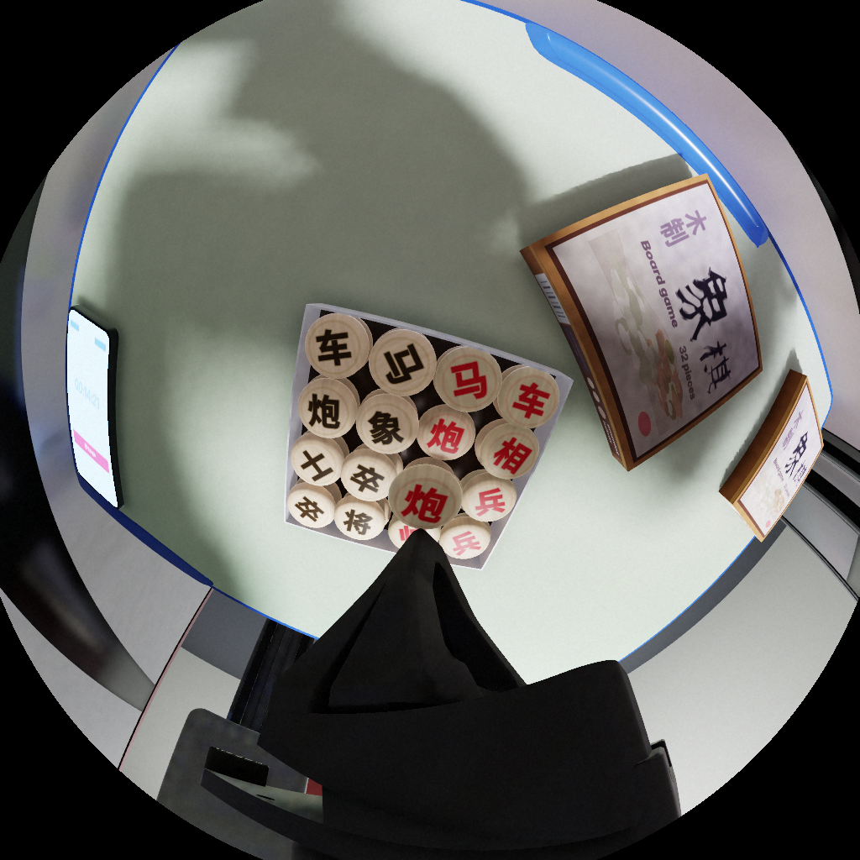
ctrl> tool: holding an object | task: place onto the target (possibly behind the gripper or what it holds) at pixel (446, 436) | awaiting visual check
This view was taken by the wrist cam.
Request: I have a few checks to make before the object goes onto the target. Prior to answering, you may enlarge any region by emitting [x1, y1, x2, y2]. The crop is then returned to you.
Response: [340, 370, 490, 520]
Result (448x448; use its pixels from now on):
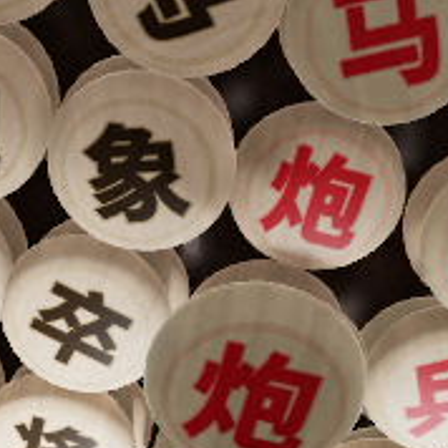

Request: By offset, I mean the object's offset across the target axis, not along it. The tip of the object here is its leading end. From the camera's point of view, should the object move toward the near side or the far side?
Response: Toward the near side.

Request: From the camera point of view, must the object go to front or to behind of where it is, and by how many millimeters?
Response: To front, 9.1 mm

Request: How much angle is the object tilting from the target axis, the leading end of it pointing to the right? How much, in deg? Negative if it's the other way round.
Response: 0

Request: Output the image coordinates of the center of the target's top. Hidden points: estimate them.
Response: (317, 198)

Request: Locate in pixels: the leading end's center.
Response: (256, 363)

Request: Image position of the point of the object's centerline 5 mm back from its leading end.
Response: (254, 387)

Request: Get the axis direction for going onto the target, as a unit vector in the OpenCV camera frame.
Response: [0.02, -0.39, 0.92]

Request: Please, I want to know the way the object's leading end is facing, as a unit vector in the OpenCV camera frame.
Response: [0.02, -0.39, 0.92]

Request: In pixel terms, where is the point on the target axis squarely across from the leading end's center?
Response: (324, 301)

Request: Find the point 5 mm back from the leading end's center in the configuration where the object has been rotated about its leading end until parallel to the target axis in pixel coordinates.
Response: (254, 387)

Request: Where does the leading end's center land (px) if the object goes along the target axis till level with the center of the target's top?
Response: (262, 253)
